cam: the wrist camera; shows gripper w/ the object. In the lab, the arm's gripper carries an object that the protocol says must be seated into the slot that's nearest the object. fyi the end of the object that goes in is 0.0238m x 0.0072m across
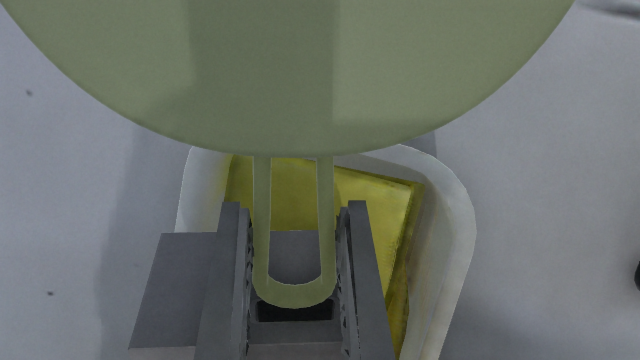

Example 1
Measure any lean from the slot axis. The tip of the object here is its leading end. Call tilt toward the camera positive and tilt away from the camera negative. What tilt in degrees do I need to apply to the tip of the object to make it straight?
-4°
